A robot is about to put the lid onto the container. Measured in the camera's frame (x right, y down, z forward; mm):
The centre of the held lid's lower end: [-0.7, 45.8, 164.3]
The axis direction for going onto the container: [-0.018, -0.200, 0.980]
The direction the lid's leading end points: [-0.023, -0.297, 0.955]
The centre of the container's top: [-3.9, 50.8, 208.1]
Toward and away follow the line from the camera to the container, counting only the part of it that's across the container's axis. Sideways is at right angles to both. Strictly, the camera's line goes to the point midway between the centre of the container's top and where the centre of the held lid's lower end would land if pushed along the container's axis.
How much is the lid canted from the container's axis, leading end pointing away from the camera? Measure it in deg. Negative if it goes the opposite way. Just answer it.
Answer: -6

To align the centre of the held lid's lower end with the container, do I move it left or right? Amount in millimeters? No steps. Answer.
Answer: left, 2.6 mm

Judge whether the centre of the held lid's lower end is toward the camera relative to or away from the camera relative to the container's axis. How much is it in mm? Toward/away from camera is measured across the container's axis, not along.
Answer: toward, 13.7 mm

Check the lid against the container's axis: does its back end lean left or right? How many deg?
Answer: 0°
